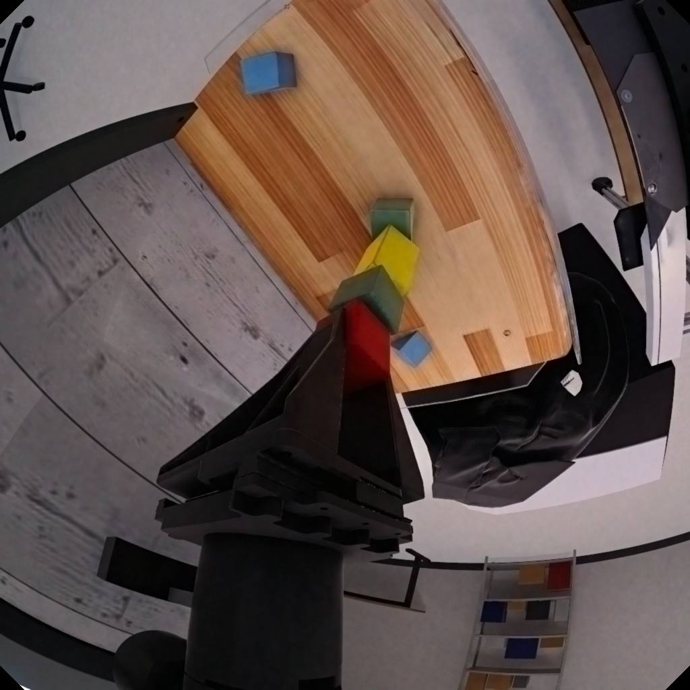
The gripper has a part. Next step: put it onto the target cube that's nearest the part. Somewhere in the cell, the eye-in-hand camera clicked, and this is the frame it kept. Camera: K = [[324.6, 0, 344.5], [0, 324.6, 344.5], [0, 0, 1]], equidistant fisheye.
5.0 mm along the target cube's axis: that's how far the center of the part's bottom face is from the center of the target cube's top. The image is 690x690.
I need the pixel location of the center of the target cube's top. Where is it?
x=362, y=321

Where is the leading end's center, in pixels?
x=353, y=328

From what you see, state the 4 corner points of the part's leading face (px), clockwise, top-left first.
x=314, y=322, x=358, y=297, x=392, y=333, x=349, y=354

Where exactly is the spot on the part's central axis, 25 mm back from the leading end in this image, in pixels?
x=349, y=364

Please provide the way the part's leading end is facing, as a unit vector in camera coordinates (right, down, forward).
[0.10, -0.72, 0.69]

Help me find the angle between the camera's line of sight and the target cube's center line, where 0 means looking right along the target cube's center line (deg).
42°

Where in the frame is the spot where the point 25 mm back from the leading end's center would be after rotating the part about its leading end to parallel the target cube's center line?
x=339, y=362

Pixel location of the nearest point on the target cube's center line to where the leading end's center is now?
x=359, y=327

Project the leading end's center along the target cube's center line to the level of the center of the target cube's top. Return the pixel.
x=356, y=322

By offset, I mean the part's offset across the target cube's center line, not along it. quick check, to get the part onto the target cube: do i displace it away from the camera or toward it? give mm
toward the camera, 2.0 mm

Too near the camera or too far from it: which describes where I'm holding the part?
Too far from it.

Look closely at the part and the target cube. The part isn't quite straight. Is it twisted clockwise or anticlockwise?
anticlockwise

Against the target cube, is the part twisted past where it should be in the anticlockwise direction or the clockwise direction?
anticlockwise

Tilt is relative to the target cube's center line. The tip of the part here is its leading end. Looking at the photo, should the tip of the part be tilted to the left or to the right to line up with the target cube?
To the right.

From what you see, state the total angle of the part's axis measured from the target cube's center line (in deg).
10°
